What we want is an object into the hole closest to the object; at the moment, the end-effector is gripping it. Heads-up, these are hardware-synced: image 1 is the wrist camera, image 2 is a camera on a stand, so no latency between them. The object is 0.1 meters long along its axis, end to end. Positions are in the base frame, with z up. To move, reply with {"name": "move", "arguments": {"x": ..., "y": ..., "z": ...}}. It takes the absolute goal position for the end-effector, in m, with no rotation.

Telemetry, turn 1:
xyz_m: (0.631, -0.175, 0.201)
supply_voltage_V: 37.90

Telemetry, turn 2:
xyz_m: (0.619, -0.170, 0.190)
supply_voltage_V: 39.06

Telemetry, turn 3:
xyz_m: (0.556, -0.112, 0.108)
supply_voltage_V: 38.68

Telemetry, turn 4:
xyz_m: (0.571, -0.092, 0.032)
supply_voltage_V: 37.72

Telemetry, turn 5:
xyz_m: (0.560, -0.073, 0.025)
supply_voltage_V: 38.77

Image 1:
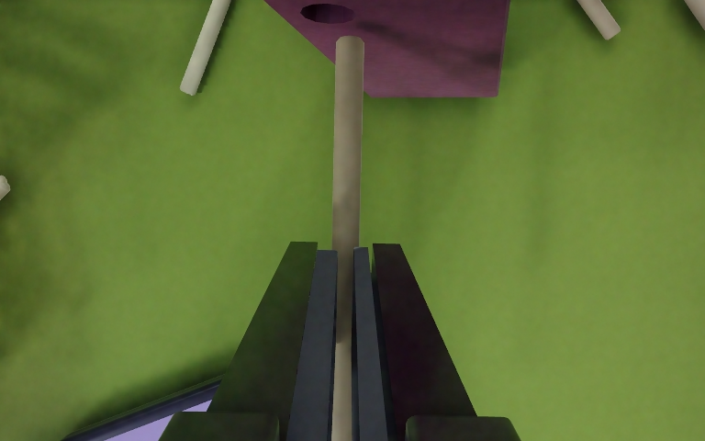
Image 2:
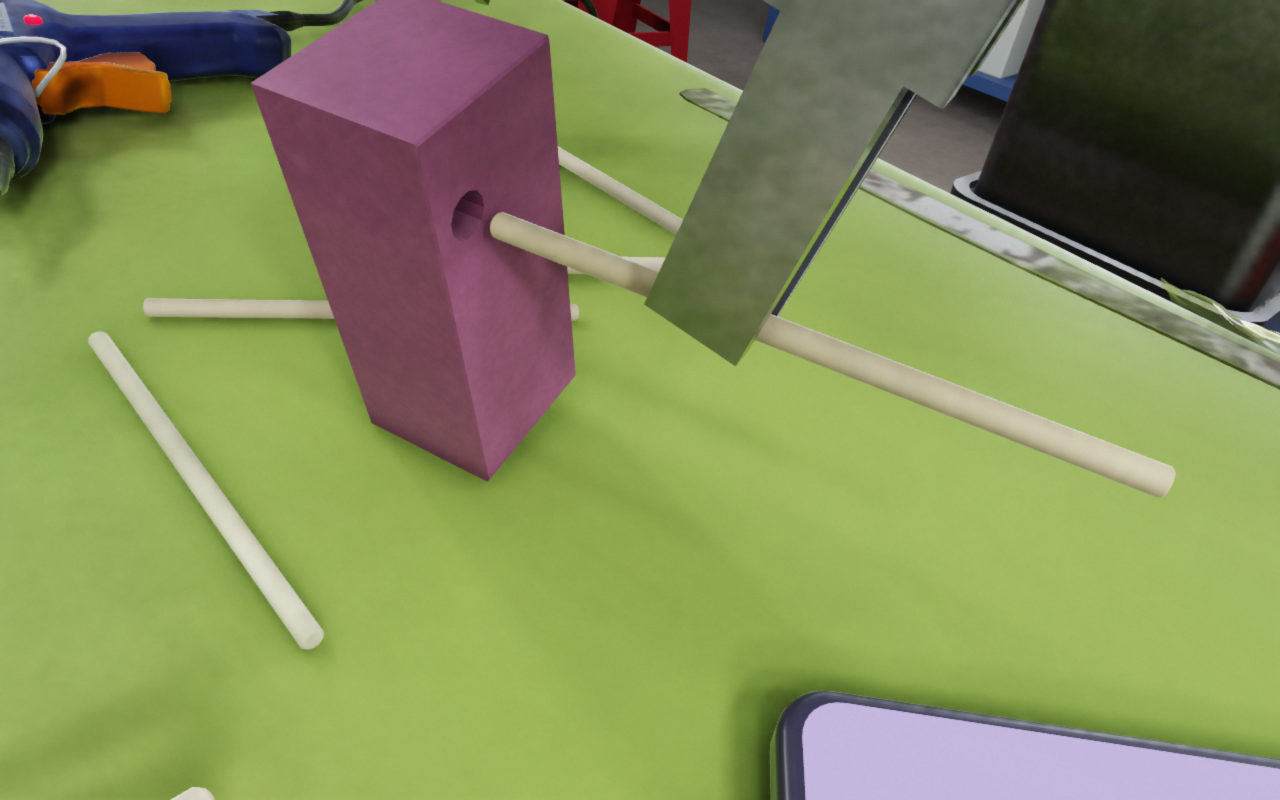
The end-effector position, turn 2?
(0.619, -0.170, 0.190)
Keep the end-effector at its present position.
{"name": "move", "arguments": {"x": 0.560, "y": -0.073, "z": 0.025}}
